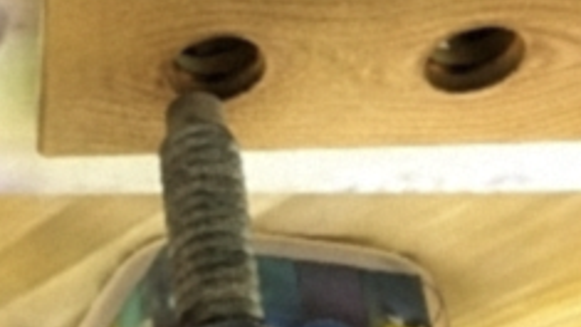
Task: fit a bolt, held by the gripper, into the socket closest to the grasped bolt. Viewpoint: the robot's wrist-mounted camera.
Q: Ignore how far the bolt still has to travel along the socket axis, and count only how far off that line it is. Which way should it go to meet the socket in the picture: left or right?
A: Right
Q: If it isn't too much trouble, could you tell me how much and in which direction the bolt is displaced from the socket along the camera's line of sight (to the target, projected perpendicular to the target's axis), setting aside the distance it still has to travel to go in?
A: 2.2 mm away from the camera
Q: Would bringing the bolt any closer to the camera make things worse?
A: No
